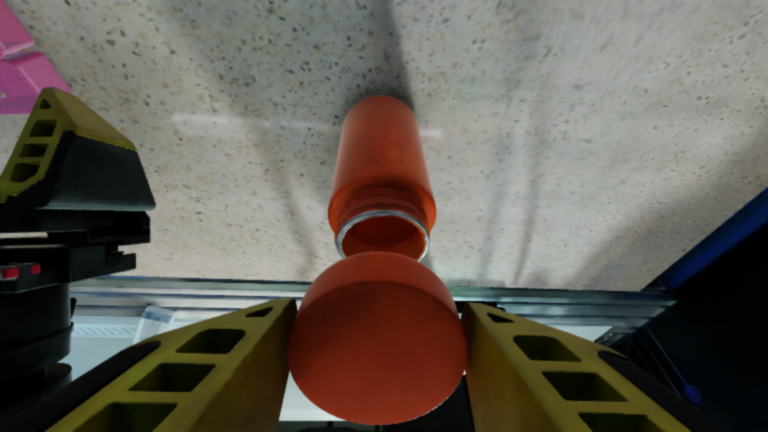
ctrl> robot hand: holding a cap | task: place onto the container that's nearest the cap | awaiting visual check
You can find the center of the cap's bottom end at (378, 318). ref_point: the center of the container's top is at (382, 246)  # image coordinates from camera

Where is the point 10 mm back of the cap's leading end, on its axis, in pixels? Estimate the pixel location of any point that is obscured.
(377, 339)
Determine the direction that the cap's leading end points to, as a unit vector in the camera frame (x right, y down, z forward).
[-0.01, -0.32, 0.95]
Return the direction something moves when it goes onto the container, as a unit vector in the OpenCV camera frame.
[-0.02, -0.69, 0.72]
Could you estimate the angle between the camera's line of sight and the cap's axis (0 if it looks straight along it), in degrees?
38
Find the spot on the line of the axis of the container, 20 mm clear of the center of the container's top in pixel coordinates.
(383, 285)
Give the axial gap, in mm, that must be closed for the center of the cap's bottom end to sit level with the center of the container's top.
36.4 mm
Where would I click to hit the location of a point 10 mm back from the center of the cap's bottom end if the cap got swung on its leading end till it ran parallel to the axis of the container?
(378, 348)
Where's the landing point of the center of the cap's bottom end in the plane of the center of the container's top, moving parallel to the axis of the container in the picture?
(377, 237)
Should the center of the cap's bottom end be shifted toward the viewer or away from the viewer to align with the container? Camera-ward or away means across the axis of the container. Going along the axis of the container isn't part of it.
away
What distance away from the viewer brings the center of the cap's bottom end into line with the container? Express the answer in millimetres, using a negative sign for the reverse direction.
5.6
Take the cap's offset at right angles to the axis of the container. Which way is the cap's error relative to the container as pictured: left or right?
Left
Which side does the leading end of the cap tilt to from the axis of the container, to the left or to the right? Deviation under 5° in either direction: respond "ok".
ok
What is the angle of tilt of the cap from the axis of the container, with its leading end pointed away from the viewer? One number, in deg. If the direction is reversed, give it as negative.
25
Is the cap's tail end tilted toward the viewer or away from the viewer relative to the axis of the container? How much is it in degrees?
25° toward
